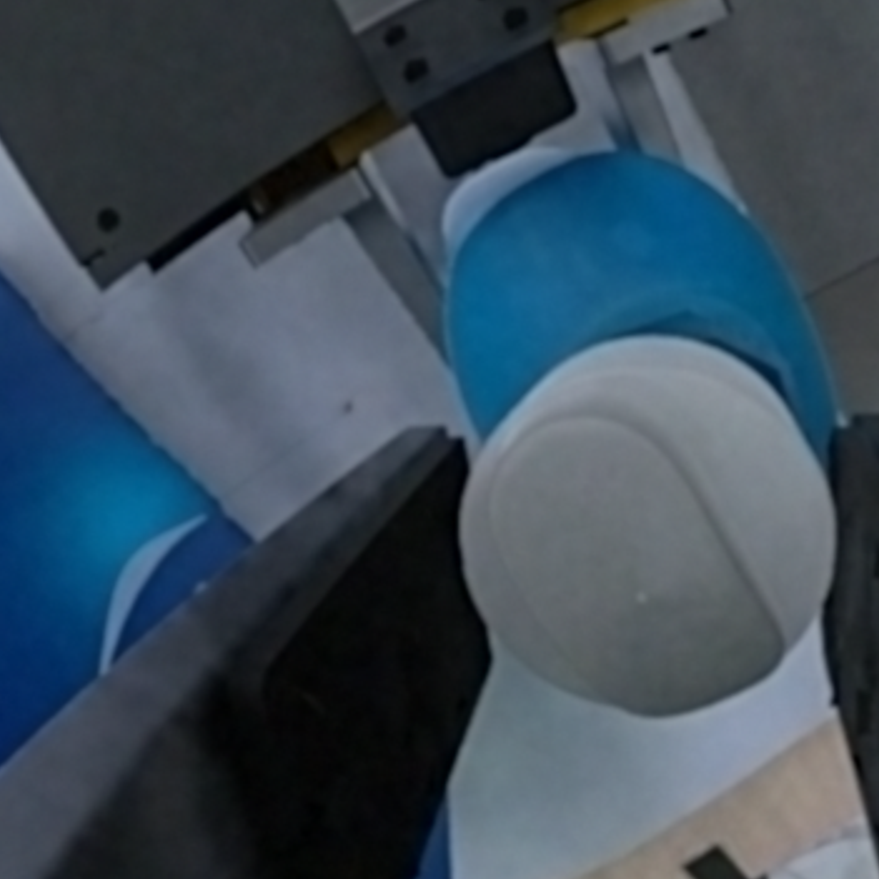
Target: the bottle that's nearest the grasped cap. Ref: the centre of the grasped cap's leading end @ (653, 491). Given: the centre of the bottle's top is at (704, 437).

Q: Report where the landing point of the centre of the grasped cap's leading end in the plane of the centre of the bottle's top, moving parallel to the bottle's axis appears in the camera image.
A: (627, 452)
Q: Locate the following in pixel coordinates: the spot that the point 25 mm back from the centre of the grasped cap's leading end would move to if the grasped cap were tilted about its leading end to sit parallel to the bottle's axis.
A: (725, 601)
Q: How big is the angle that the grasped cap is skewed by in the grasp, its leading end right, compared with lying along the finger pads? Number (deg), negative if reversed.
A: 0
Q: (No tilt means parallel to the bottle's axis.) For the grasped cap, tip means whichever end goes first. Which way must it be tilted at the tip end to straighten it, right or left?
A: left
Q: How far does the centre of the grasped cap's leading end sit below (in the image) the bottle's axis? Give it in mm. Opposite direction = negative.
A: 1
